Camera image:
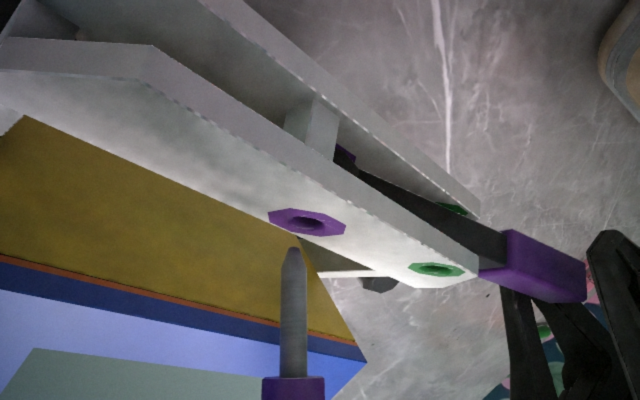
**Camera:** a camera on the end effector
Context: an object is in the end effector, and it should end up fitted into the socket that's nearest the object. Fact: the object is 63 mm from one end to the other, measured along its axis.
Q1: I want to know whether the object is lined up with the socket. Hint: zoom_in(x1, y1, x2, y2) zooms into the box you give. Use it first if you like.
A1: zoom_in(150, 160, 390, 400)
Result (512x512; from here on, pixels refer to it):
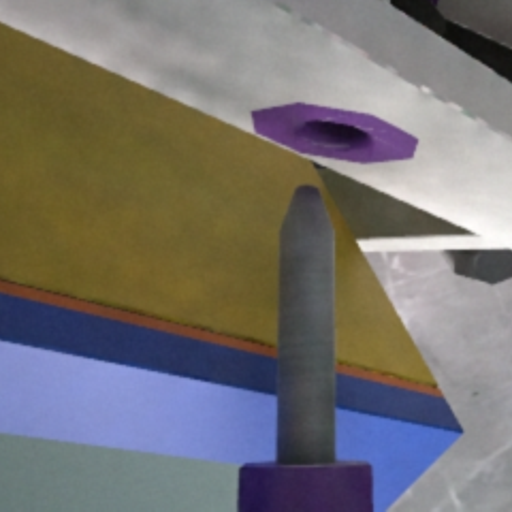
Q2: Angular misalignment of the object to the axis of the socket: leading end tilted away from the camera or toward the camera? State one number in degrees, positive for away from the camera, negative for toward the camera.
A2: -1
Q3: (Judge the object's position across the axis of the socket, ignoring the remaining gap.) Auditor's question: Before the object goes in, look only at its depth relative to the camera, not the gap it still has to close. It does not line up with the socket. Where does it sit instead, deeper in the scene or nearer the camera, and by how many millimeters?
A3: Deeper in the scene, 8.2 mm
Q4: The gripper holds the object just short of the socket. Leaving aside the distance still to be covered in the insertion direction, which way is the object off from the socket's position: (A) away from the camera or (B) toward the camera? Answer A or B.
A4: A
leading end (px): (306, 186)
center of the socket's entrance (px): (334, 135)
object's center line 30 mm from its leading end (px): (305, 482)
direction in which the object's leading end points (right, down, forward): [-0.02, -0.95, 0.32]
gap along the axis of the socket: 3.7 mm
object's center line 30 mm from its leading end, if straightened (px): (252, 479)
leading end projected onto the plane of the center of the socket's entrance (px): (312, 154)
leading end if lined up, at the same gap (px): (328, 170)
